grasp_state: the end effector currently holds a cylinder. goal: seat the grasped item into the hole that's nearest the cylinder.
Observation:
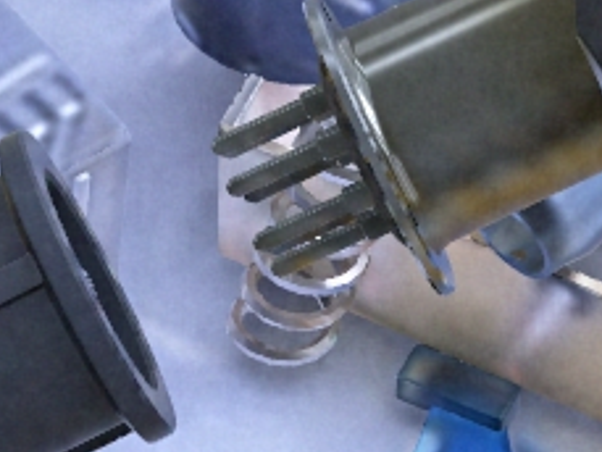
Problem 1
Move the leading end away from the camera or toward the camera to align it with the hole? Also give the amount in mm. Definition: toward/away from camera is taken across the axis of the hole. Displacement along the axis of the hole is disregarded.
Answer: Can't tell exactly from this view: probably between 8 mm toward and 3 mm away. I'd look again from closer, or from another side.
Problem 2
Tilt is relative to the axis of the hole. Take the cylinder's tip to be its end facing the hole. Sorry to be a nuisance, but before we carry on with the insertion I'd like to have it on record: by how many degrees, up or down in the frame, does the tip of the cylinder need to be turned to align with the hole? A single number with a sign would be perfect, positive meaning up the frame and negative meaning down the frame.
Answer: -2°
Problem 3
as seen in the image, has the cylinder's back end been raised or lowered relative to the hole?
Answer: it's been lowered.
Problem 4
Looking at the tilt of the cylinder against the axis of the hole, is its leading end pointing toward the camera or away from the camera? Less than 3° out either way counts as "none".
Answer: none
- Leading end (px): [242, 208]
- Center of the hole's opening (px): [100, 279]
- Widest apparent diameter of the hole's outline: 240 px
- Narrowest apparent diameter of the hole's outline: 23 px
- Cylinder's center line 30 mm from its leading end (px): [553, 63]
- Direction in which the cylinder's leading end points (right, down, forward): [-0.90, 0.42, 0.11]
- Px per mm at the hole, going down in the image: 11.4
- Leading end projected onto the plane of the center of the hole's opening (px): [100, 279]
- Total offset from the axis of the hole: 0 mm
